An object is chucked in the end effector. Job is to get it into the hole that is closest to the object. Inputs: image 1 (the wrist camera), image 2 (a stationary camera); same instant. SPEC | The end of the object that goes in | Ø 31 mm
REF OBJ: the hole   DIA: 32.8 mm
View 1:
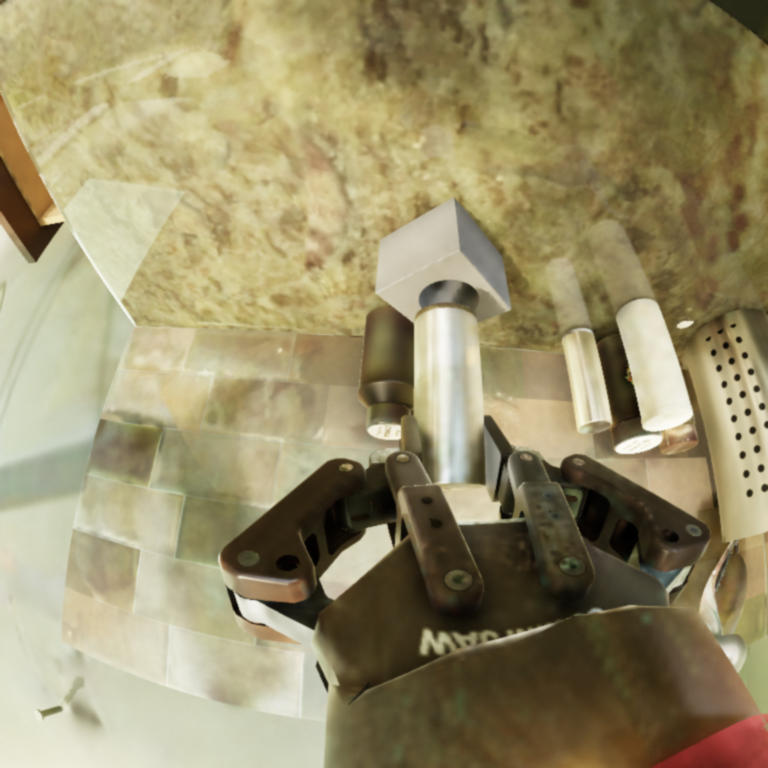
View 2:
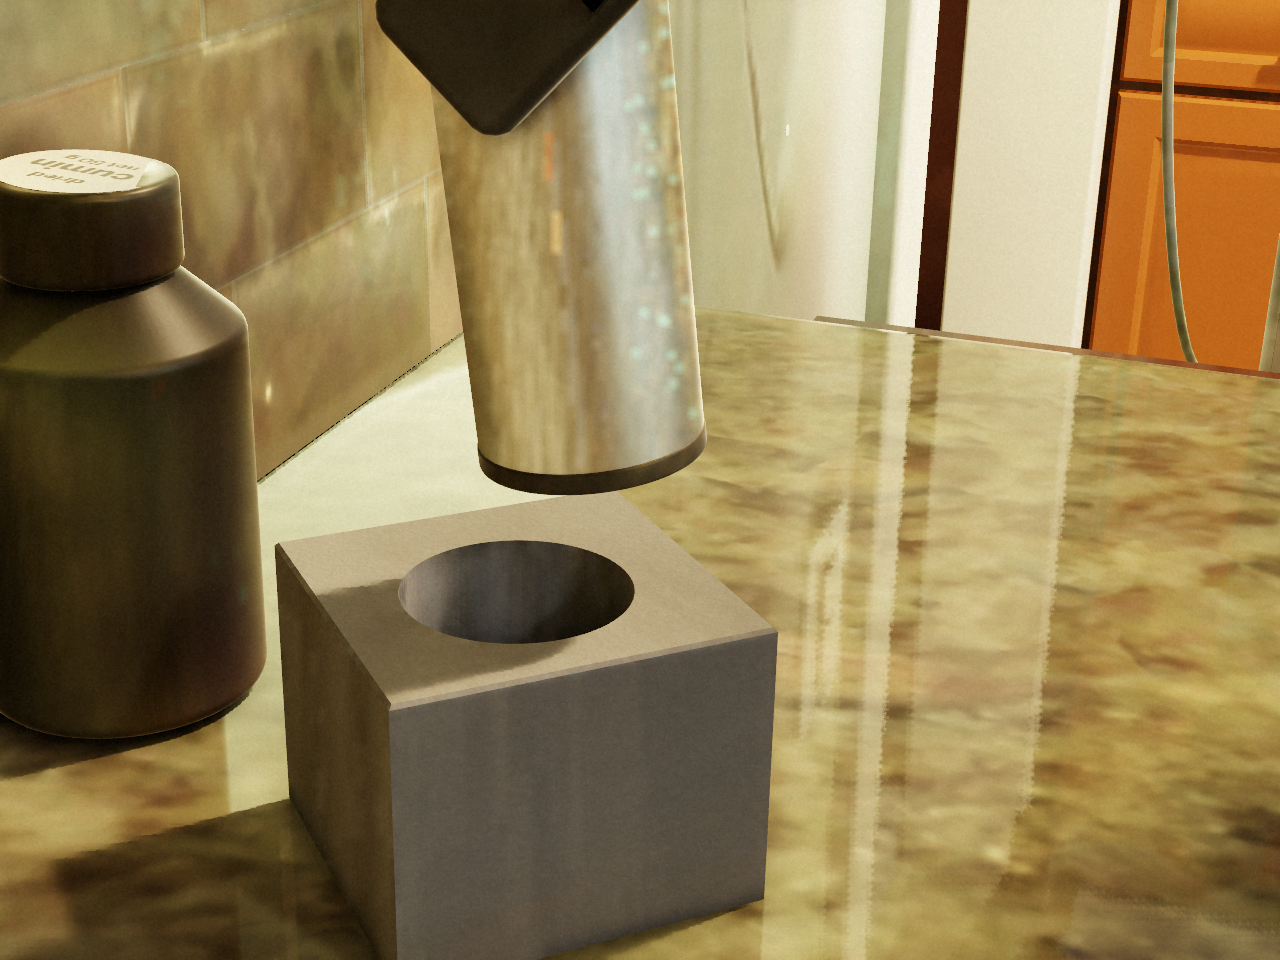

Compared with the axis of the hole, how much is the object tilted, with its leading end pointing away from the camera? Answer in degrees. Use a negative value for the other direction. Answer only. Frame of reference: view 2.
-0.5
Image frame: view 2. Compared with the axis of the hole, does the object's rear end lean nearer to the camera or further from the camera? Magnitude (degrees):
further, 0.5°
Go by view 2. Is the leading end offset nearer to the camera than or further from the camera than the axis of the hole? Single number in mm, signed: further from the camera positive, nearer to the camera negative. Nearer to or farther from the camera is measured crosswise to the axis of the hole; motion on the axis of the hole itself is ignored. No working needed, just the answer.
0.5
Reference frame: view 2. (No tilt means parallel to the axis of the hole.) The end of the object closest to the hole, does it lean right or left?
It leans right.
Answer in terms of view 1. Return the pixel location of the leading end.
(445, 319)
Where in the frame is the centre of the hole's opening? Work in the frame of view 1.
(449, 300)
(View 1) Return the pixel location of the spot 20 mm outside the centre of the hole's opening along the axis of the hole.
(450, 330)
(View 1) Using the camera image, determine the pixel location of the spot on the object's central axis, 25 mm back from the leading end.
(447, 366)
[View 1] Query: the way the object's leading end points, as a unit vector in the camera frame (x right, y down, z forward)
[0.03, -0.93, 0.36]
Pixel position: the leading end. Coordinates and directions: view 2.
(593, 451)
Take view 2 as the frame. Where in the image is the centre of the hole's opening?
(516, 589)
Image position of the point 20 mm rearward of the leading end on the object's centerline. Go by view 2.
(577, 310)
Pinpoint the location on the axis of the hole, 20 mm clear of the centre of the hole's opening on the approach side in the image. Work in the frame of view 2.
(516, 455)
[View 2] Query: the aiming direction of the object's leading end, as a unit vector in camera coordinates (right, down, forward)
[0.10, 0.92, 0.38]
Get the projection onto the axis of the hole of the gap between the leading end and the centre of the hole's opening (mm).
20.5 mm
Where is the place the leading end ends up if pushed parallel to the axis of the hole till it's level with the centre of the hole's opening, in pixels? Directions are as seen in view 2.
(591, 587)
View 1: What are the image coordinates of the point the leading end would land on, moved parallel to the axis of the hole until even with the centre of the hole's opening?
(444, 288)
